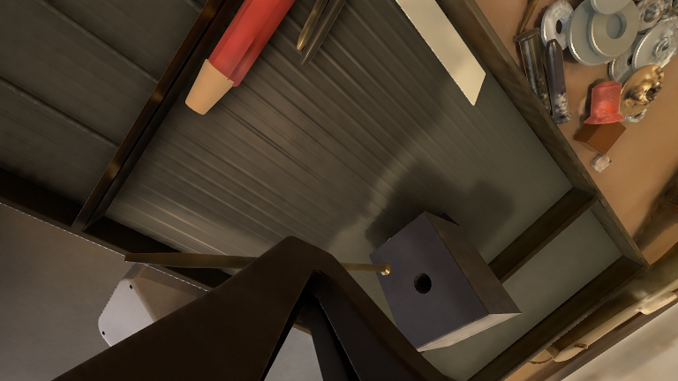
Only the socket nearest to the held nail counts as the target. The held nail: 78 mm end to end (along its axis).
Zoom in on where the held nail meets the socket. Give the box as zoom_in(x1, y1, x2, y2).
zoom_in(330, 200, 470, 340)
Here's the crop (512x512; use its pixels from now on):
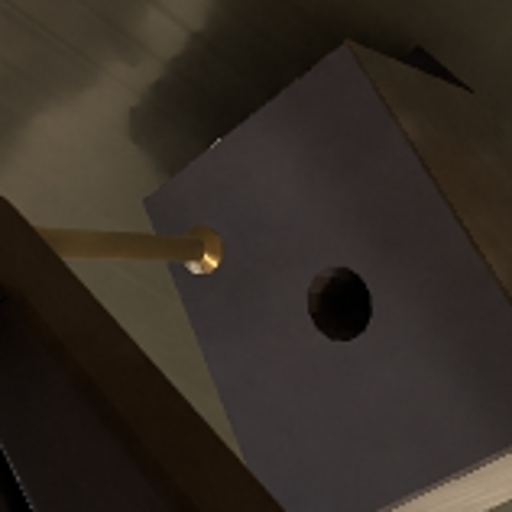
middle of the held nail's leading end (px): [205, 249]
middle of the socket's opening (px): [338, 303]
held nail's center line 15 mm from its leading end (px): [120, 246]
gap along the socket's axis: 9 mm
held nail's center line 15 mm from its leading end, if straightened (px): [103, 234]
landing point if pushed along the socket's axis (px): [256, 257]
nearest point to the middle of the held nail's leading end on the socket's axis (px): [287, 297]
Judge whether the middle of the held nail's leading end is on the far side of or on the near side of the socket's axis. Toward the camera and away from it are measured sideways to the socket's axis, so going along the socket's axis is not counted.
far side
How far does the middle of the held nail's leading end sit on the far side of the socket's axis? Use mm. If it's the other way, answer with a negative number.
10
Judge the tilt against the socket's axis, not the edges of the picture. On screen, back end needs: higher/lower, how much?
Higher, 3°
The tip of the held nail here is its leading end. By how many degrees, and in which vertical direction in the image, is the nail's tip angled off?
3° up
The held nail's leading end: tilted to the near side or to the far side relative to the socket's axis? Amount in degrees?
8 degrees to the far side
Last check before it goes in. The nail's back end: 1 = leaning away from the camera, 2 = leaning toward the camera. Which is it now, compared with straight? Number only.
2
